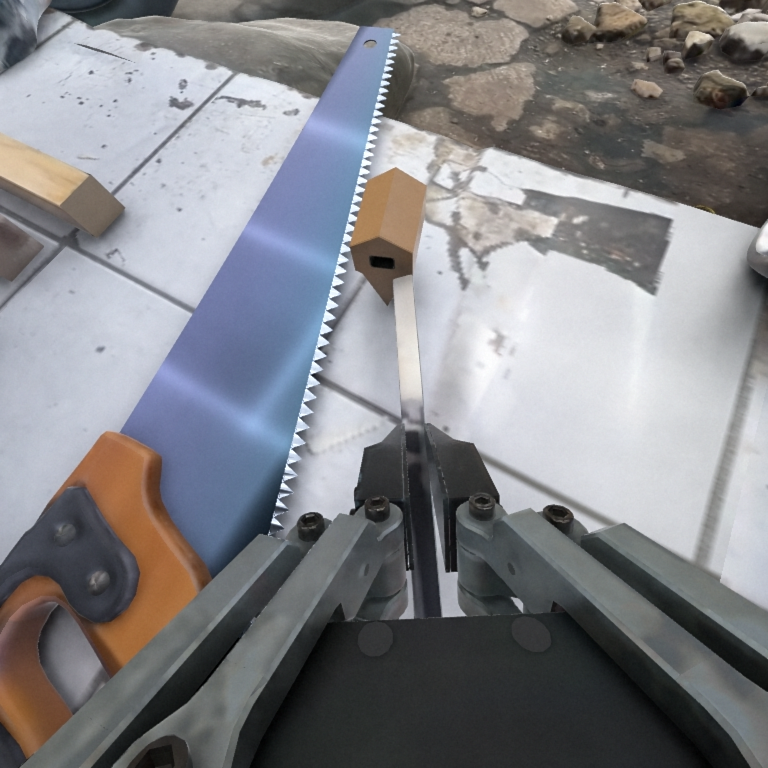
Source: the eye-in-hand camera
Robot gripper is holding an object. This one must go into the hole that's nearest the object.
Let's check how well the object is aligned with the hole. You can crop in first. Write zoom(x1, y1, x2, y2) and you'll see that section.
zoom(340, 240, 460, 360)
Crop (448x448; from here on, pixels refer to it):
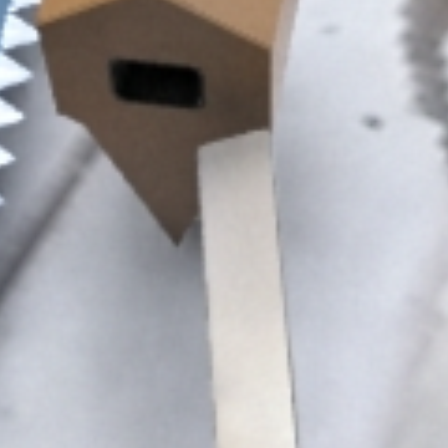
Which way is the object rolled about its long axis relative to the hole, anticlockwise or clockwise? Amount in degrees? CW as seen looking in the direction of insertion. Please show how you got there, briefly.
Across its leading end, its midline runs from (199, 156) to (273, 143)
Matched to the hole, that would run from (198, 153) to (273, 147)
So it's rolled about 8° anticlockwise
Answer: 8° anticlockwise
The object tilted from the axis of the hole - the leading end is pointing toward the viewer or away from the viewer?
away
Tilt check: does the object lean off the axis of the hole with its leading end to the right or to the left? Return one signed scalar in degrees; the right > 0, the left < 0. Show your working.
Leading end at (236, 150)
30 mm back along its center line: (251, 349)
If it were straight, that would be at (193, 355)
The difference has a component of 54.2 px to the right
At about 8.23 px/mm, that's 54.2 / 8.23 = 6.6 mm
Its back end leans asin(6.6 / 30) = 13° that way, so its leading end points to the left
Answer: -13
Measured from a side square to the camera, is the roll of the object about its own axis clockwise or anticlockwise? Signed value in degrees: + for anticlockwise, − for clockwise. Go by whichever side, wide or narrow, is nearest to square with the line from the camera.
6
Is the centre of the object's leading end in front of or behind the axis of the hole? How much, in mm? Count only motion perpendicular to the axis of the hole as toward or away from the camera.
2.7 mm behind
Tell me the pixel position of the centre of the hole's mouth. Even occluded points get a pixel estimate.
(157, 84)
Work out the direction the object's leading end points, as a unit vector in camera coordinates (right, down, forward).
[-0.04, -0.92, 0.39]
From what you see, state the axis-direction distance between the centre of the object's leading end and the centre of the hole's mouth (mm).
5.0
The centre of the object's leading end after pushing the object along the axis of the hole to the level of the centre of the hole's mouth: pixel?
(242, 118)
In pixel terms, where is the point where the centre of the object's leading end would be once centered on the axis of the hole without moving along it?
(149, 116)
